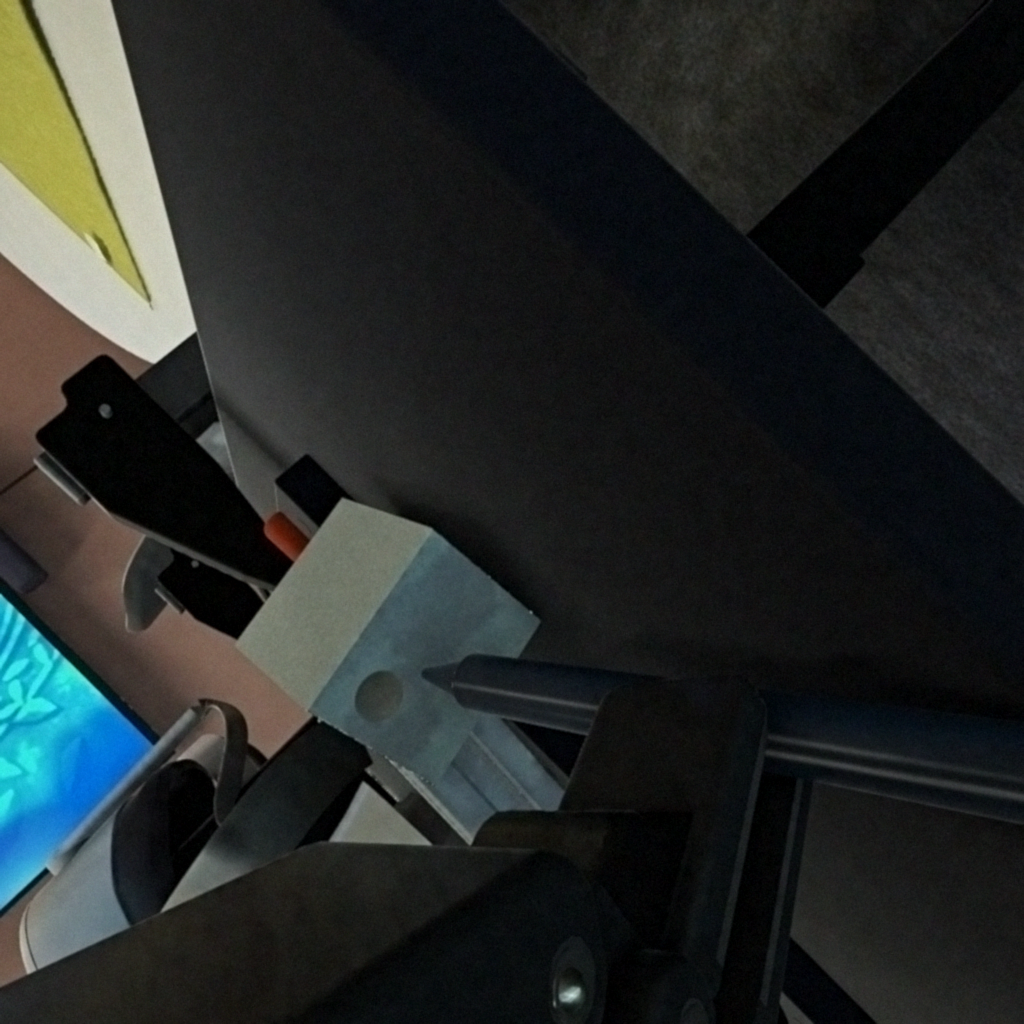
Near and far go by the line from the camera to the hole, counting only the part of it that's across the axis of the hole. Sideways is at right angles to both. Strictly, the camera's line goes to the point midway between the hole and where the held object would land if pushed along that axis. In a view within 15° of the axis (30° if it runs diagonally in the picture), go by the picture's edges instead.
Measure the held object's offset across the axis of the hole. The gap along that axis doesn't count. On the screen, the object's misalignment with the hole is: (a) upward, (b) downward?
(a) upward

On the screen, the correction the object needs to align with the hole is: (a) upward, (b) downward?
(b) downward

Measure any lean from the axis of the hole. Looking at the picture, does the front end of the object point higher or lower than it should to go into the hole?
lower

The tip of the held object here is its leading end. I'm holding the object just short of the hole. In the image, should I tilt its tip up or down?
Up

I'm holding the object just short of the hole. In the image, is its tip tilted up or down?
Down
